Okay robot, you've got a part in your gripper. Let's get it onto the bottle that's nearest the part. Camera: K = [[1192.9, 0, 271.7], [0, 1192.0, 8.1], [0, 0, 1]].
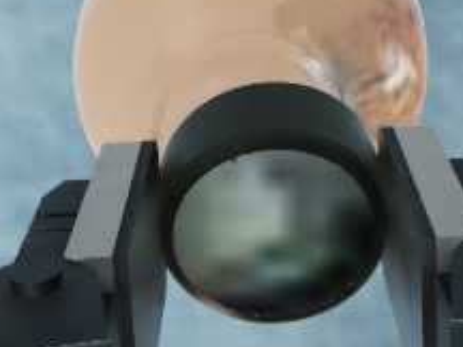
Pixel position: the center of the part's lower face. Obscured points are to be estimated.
[270, 173]

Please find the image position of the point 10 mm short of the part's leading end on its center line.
[271, 215]

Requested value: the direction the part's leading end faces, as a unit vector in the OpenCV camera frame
[-0.01, -0.42, 0.91]

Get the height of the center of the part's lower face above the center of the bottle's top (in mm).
8.0

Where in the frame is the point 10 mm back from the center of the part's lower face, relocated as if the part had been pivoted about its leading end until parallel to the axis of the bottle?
[270, 201]

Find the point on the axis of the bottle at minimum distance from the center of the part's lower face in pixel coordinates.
[247, 178]

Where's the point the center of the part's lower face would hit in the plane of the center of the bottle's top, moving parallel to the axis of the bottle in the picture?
[269, 153]

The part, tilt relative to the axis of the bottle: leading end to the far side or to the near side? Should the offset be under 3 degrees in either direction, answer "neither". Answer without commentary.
Near side

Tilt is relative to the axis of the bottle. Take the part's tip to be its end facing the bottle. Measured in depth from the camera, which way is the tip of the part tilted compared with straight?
Toward the camera

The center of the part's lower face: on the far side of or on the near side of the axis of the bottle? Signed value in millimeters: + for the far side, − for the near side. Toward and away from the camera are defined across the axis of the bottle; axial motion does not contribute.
-0.7

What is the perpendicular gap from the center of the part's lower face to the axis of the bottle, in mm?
3.2
